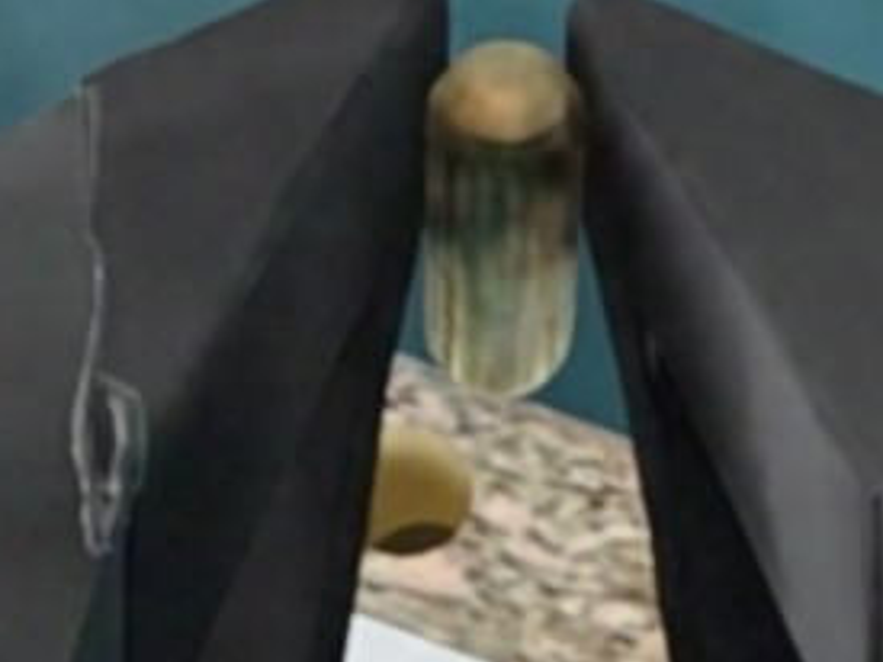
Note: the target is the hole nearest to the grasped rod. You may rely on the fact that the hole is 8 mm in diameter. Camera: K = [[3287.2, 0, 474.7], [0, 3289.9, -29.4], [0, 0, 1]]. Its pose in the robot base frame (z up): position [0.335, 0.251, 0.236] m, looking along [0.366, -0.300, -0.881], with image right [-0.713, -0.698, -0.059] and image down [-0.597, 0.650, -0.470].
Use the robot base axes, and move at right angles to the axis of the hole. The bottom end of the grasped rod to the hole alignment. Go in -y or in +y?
+y
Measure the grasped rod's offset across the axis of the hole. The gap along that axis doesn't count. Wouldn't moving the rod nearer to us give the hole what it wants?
Yes
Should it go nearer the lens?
Yes
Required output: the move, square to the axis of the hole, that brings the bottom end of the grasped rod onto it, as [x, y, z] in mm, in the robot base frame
[2.9, 6.0, 0.0]
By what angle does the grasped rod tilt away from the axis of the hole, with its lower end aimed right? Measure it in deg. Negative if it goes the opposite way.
-6
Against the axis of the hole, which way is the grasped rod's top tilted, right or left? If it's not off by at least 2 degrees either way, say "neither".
Right
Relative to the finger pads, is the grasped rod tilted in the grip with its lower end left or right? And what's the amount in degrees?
0 degrees
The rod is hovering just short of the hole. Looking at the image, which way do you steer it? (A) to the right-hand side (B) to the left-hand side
B
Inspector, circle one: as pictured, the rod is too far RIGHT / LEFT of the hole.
Right
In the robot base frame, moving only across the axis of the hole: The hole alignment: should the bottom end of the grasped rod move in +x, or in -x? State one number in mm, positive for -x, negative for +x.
-3
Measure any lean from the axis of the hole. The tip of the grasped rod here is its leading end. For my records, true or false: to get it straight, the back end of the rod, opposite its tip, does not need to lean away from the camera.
True
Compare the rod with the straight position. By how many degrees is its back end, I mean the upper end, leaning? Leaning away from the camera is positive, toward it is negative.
+8°
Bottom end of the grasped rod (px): (497, 350)
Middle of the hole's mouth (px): (404, 492)
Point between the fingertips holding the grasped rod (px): (506, 47)
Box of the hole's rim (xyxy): [335, 426, 473, 559]
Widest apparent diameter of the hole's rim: 140 px
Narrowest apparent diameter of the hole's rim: 131 px
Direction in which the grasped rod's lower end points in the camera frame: [-0.01, 0.60, 0.80]
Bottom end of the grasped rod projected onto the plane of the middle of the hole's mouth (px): (512, 452)
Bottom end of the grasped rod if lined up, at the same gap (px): (381, 392)
